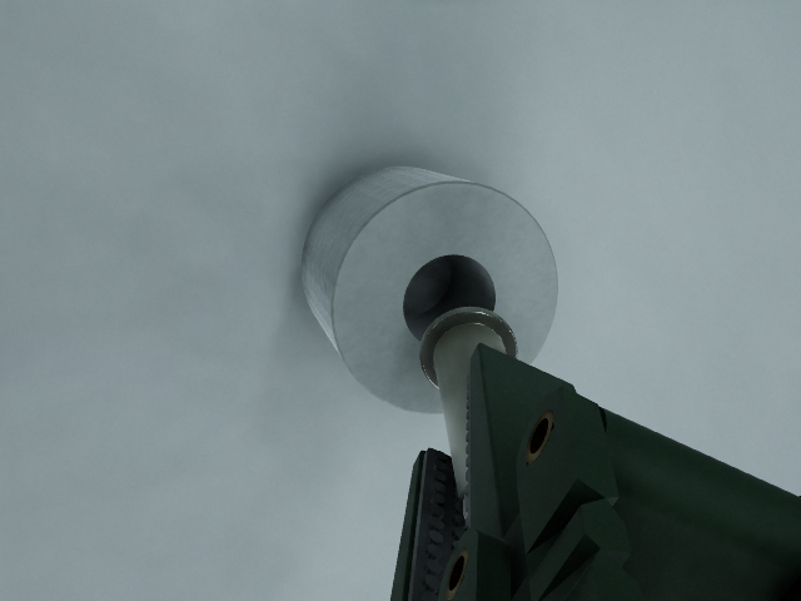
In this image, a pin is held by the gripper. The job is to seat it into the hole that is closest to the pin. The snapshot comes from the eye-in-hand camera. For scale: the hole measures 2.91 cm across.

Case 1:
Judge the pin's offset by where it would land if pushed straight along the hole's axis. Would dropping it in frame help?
No

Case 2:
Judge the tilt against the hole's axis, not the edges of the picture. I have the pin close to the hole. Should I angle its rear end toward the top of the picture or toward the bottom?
Top

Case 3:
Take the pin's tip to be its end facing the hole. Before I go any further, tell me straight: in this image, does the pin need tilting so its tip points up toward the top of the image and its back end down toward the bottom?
No

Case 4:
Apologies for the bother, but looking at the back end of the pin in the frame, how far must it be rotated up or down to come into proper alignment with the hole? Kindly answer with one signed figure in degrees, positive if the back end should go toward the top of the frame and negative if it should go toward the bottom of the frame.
+8°

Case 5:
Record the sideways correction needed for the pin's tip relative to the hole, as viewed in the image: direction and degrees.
Left, 14°

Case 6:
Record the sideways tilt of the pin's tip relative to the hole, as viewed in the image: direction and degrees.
Right, 14°

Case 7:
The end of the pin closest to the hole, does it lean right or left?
It leans right.

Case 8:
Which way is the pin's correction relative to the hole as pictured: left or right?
Right
